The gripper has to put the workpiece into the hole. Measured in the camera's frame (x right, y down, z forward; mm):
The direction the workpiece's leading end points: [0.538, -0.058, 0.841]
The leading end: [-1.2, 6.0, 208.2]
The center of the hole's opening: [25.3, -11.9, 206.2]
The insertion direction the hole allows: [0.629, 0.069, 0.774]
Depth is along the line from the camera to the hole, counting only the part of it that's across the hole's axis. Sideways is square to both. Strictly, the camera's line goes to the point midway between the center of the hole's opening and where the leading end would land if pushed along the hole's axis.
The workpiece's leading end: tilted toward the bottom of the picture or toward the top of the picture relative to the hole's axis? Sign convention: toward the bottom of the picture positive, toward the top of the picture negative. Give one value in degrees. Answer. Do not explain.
-6
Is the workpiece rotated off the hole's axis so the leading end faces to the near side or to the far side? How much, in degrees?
far side, 7 degrees
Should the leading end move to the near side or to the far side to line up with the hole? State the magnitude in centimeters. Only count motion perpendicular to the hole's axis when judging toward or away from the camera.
near side, 1.95 cm
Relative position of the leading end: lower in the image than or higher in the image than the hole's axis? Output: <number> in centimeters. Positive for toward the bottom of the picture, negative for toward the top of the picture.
2.13
